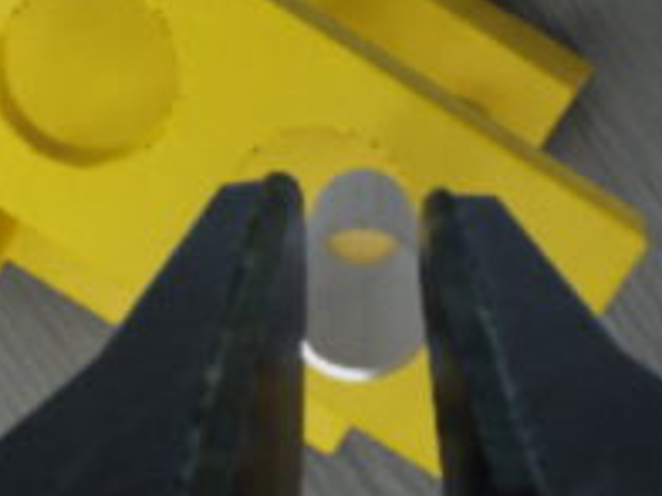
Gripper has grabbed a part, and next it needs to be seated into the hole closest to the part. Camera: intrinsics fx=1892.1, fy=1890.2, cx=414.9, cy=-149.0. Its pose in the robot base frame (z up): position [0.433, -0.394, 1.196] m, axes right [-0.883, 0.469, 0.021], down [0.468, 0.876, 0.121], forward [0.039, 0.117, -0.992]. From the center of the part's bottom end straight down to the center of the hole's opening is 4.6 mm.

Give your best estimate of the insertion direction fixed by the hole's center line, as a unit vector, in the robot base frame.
[0.00, 0.00, -1.00]
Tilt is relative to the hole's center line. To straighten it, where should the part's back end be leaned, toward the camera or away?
It should be leaned away from the camera.
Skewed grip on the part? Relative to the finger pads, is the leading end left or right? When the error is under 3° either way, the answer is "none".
none
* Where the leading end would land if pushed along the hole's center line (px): (362, 203)
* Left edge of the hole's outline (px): (225, 213)
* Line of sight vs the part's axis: 5°
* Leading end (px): (362, 215)
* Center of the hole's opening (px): (317, 218)
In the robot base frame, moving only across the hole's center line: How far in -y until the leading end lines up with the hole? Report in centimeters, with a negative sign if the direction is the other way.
0.1
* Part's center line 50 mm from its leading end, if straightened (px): (358, 392)
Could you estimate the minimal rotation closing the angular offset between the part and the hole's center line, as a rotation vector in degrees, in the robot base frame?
[-11, 6, 0]
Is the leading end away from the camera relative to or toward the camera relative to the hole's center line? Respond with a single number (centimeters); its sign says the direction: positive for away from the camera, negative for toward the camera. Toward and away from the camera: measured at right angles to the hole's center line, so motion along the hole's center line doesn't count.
-0.2
